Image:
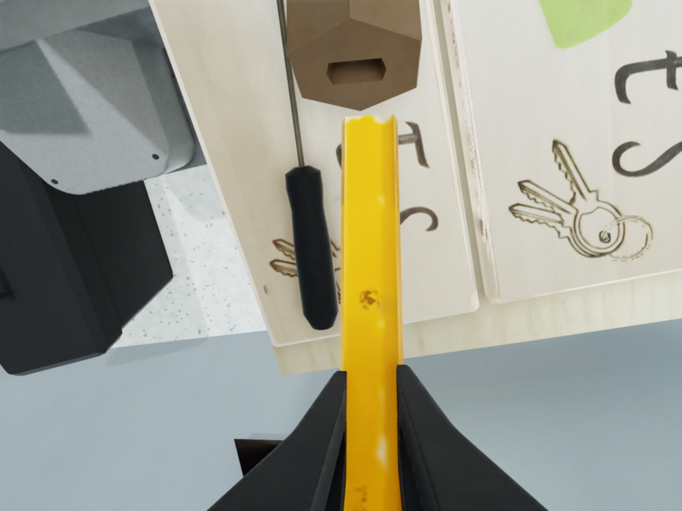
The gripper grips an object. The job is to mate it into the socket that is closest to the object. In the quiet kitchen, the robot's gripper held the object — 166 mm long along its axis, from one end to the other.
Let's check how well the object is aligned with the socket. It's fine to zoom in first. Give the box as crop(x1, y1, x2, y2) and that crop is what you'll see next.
crop(180, 0, 570, 390)
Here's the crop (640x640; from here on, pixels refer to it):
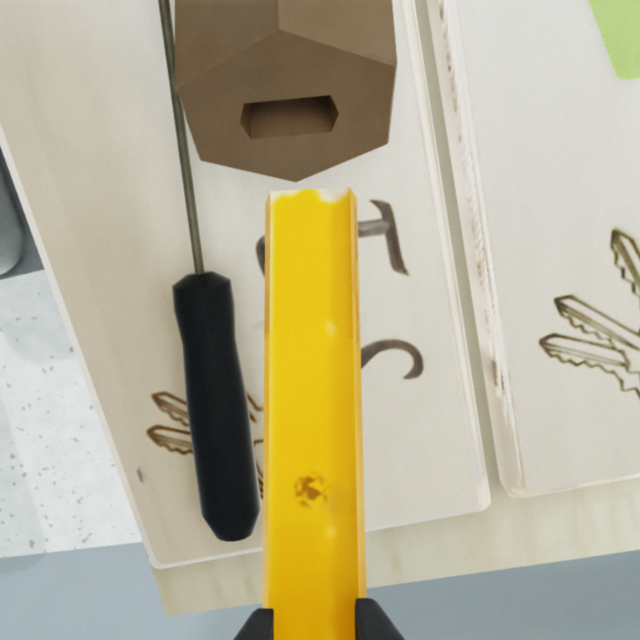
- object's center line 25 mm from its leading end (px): x=311, y=328
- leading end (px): x=310, y=200
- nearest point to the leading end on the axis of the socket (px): x=293, y=229
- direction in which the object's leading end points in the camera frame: [0.01, -0.98, 0.21]
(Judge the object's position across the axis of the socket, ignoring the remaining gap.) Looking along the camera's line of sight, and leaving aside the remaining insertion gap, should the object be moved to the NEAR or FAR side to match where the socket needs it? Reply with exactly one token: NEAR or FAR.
FAR
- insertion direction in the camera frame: [-0.03, -0.97, 0.23]
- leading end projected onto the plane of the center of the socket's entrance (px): x=304, y=81
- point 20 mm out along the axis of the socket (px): x=292, y=204
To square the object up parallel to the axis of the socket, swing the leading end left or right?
left
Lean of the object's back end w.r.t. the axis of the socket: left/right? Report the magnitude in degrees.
left, 2°
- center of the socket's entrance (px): x=289, y=118
